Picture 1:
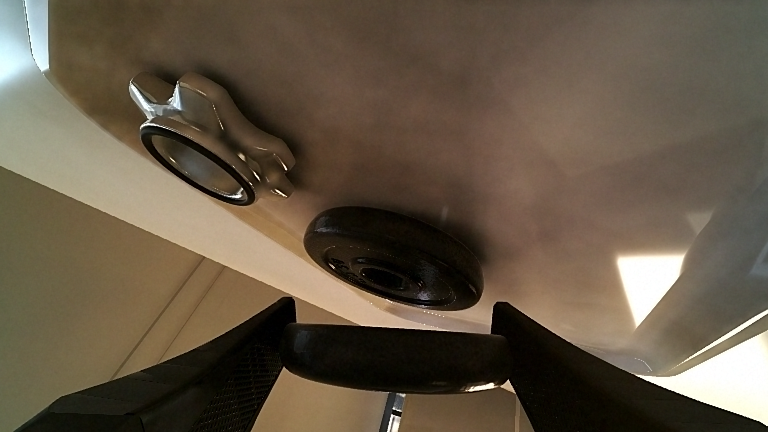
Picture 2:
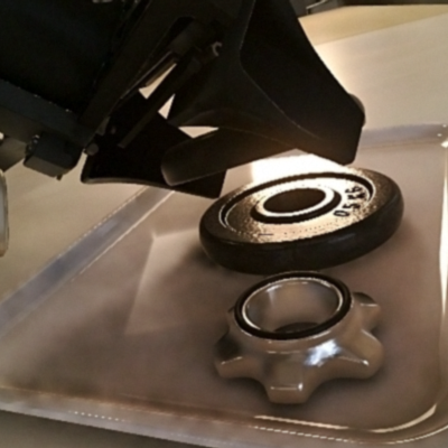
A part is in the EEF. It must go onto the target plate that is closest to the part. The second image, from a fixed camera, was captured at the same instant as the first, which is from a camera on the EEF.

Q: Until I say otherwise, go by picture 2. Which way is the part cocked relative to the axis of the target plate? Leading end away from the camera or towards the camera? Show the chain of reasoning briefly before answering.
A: If it were straight, the part would be seen about 74° from end-on
It's seen about 89° from end-on
Its tail end leans 89 - 74 = 15° away from the camera, so its leading end points towards the camera
Answer: Towards

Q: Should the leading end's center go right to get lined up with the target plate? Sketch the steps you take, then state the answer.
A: Leading end at (264, 157), target plate at (295, 199)
Gap along the axis ≈ 20.5 mm
Pushed straight on, it lands at (272, 198)
Its miss has a component of 22.3 px left
Scale that way ≈ 2.16 px/mm
Offset = 22.3 / 2.16 = 10.3 mm
Answer: Yes

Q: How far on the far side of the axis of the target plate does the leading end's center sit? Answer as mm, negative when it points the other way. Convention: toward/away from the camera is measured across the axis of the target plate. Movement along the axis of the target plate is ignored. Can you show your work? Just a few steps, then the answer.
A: Picture 2: leading end at (264, 157), target plate at (295, 199)
Picture 1: leading end at (393, 329), target plate at (383, 280)
Let g be the gap along the axis, d the offset away from picture 2's camera, and s the offset to the right in picture 2
s ≈ -10.3 mm
In picture 2 it looks 21.4 mm out along the axis: 0.93 g + 0.36 d + 0.01 s = 21.4
In picture 1 it looks 11.2 mm across the axis (right is positive): 0.83 d - 0.56 s = 11.2
Solving: g = 20.6 mm, d = 6.5 mm
Answer: 6.5
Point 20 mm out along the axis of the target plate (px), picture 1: (370, 320)
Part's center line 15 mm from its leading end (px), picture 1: (392, 367)
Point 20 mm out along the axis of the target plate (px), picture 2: (288, 157)
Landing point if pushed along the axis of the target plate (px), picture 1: (405, 285)
